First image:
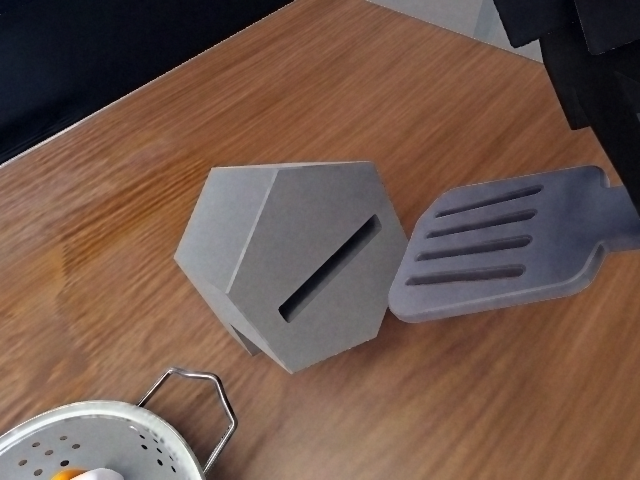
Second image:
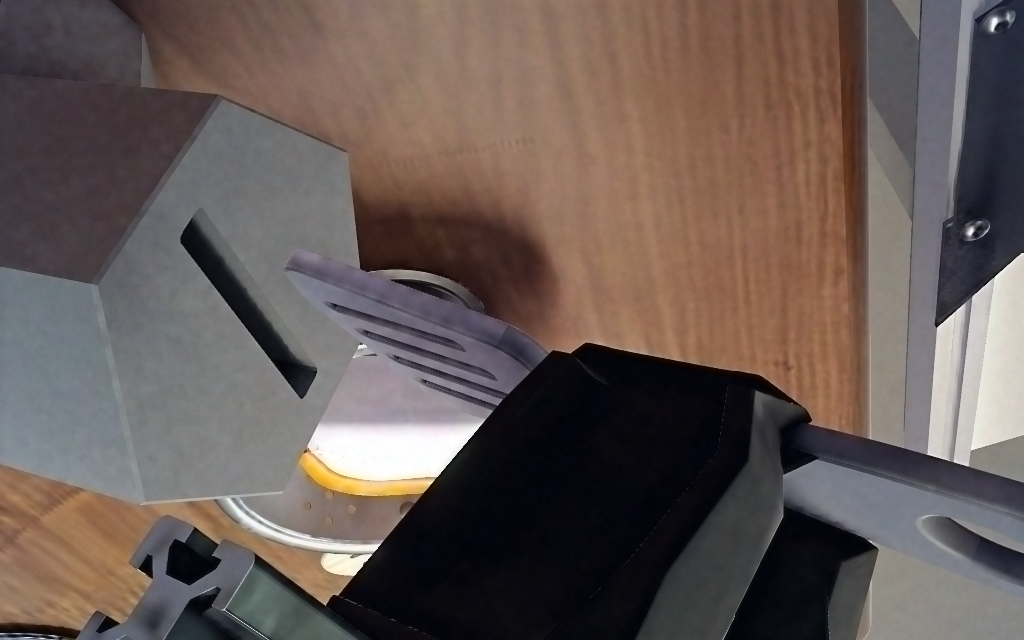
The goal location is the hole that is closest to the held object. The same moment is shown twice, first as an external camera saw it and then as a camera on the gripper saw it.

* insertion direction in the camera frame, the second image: [-0.90, -0.16, 0.41]
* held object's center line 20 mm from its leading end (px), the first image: (483, 240)
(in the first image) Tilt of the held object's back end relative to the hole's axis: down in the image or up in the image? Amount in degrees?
18° up
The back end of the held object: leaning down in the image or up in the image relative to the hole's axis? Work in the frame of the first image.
up
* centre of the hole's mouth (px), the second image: (255, 311)
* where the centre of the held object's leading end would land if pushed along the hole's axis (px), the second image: (221, 301)
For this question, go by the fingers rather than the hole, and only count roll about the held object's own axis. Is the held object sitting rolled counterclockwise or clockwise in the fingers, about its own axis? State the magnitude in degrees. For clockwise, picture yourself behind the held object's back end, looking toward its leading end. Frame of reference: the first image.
6° counterclockwise
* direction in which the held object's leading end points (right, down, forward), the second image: [-0.72, -0.20, 0.66]
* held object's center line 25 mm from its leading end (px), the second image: (484, 369)
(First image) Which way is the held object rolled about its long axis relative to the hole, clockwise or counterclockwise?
counterclockwise
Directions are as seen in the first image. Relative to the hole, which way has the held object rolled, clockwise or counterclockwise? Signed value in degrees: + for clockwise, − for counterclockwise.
-8
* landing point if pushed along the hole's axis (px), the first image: (346, 239)
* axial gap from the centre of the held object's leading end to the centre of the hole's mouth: 22.8 mm
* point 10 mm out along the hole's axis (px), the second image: (310, 322)
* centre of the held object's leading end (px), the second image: (354, 326)
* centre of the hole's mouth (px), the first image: (334, 265)
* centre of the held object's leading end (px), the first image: (406, 253)
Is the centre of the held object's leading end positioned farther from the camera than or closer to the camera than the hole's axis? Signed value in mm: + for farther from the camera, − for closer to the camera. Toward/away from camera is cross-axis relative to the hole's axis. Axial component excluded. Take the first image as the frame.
1.7
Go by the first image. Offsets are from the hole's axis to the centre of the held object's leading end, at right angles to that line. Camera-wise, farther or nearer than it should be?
Farther
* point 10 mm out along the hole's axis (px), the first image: (357, 273)
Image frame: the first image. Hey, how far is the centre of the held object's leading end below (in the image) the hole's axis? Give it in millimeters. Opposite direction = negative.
-8.3
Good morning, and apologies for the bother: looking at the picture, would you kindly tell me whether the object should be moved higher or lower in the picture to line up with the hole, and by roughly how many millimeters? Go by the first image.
Lower, by 8.3 mm
